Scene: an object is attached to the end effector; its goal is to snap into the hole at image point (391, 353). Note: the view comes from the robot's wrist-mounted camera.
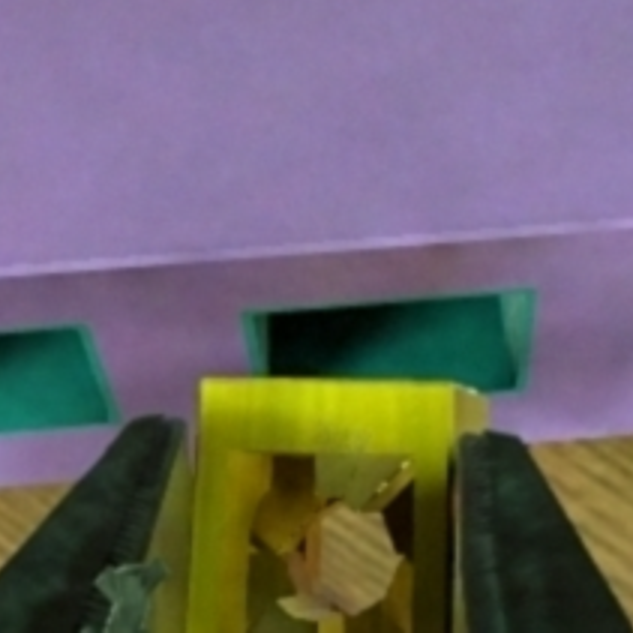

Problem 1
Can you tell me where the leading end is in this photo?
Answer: (350, 386)
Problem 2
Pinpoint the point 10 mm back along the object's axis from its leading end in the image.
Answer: (343, 553)
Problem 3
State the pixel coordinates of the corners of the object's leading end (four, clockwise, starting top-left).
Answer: (198, 377), (453, 380), (489, 394), (261, 391)
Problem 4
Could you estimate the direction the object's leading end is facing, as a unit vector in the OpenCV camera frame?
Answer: [0.03, -0.94, 0.34]
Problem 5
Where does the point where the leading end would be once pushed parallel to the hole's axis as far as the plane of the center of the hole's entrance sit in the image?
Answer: (343, 269)
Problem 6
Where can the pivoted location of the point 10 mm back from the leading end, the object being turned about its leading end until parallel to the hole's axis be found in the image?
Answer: (359, 543)
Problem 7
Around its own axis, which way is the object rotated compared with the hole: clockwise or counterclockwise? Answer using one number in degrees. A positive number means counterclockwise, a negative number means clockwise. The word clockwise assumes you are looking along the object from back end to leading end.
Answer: 12
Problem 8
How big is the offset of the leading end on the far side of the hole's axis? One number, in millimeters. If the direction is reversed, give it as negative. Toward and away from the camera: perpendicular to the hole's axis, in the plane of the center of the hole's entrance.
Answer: -13.6
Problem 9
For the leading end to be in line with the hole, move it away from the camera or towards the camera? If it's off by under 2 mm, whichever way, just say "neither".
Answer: away
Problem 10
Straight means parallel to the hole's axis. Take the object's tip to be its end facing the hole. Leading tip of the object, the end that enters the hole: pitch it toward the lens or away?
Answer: Away
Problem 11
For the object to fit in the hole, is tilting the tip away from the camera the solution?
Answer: Yes
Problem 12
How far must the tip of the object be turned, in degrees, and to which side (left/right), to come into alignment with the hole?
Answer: 6 degrees, left
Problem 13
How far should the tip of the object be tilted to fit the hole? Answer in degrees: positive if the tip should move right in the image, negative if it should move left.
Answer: -6°
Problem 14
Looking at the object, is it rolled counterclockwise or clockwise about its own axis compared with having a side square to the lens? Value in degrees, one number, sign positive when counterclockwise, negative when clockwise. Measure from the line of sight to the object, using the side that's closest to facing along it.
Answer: 14
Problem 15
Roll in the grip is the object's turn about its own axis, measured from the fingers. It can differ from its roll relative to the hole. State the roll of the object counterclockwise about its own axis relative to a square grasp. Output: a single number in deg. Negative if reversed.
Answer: 12
